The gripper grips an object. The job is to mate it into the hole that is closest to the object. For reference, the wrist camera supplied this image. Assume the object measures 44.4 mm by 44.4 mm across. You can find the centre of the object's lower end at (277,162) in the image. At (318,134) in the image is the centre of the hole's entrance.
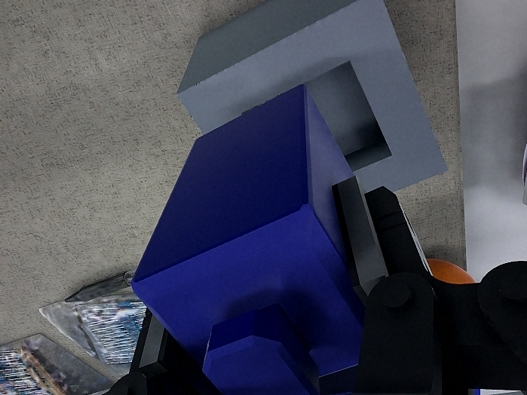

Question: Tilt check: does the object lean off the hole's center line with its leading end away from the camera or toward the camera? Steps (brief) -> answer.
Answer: If it were straight, the object would be seen about 32° from end-on
It's seen about 27° from end-on
Its rear end leans 32 - 27 = 5° toward the camera, so its leading end points away from the camera
Final answer: Away

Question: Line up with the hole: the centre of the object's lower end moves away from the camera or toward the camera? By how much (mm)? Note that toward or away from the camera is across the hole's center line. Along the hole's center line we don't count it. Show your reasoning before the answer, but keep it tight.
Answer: Leading end at (277,162), hole at (318,134)
Gap along the axis ≈ 34.2 mm
Pushed straight in, it lands at (277,119)
Its miss has a component of 19.3 px toward the camera
Scale that way ≈ 2.08 px/mm
Offset = 19.3 / 2.08 = 9.3 mm
Final answer: Away, 9.3 mm

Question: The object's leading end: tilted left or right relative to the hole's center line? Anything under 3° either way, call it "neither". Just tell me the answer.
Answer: neither

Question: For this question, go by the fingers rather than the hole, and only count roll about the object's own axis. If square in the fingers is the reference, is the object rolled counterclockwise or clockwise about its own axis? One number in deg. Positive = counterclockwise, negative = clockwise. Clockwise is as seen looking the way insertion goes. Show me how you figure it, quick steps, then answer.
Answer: Across its leading end, its midline runs from (226,187) to (333,135)
Square in the fingers, that would run from (226,186) to (333,135)
So it's rolled about 0°
Final answer: 0

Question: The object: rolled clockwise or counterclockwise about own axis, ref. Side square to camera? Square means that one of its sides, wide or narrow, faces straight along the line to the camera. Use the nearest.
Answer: Counterclockwise

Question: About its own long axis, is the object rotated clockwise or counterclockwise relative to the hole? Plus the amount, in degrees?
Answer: Counterclockwise, 2°

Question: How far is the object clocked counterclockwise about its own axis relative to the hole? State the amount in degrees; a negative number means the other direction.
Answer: 2
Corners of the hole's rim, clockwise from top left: (240,112), (349,59), (393,155), (292,197)
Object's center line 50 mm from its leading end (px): (271,244)
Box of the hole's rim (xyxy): [240, 59, 393, 197]
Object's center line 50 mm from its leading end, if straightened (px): (279,257)
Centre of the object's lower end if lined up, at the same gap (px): (325,179)
